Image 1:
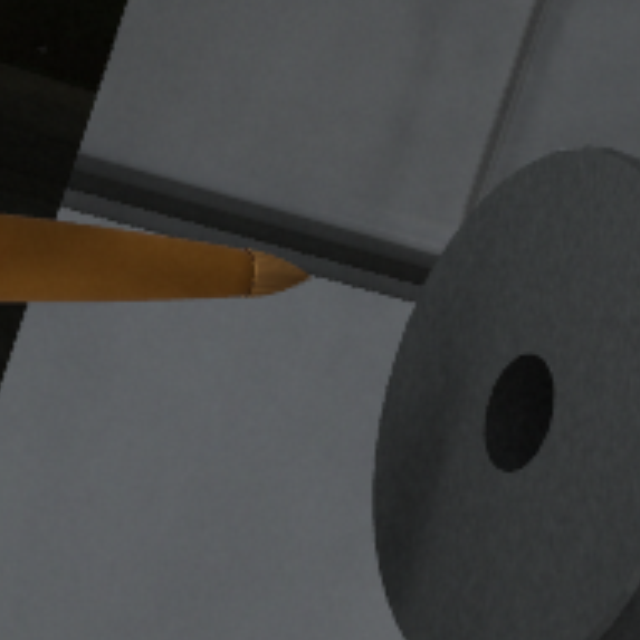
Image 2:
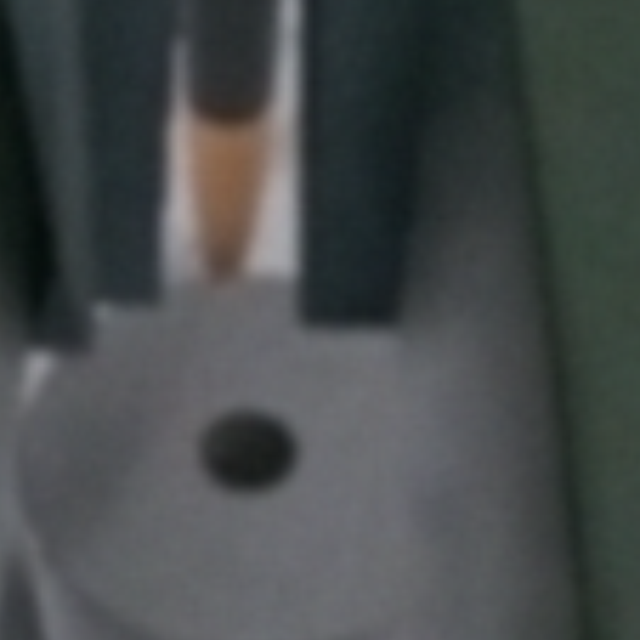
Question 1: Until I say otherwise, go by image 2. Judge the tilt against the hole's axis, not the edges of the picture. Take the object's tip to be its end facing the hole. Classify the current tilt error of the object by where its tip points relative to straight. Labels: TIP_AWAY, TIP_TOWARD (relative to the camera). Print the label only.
TIP_AWAY

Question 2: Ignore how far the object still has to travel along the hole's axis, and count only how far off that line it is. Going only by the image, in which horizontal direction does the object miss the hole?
Leftward

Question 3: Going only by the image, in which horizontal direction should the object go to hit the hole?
Rightward

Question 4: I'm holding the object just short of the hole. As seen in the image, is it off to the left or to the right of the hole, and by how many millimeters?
To the left, 2.7 mm

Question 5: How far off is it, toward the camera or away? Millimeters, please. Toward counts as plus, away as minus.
-7.8 mm

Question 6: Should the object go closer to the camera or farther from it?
Closer

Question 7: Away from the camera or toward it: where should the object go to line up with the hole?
Toward it
